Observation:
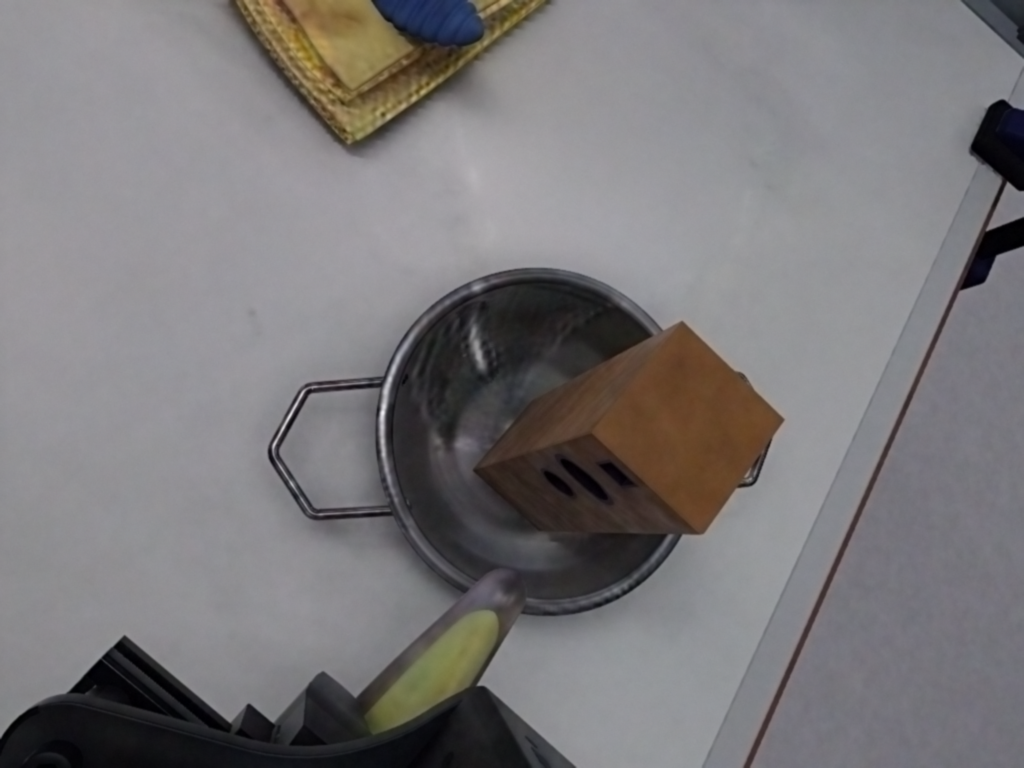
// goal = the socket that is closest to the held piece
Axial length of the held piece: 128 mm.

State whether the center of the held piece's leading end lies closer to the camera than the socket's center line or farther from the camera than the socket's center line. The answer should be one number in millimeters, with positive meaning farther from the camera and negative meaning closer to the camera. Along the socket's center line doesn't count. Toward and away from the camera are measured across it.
3.0

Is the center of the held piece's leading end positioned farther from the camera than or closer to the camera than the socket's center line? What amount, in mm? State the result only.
Farther, 3.0 mm

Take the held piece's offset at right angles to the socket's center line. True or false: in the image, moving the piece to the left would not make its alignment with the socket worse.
True

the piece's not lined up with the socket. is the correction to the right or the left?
to the left

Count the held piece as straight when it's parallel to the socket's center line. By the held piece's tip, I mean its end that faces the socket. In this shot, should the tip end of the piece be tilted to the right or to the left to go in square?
It should be tilted to the left.

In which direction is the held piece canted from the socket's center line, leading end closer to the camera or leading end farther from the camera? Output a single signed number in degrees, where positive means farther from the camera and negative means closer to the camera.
-4
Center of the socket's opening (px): [584, 479]
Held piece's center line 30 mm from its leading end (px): [420, 687]
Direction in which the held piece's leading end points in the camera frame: [0.67, -0.70, 0.24]
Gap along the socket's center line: 24.2 mm
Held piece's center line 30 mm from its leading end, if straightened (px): [425, 693]
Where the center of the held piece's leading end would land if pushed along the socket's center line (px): [588, 487]
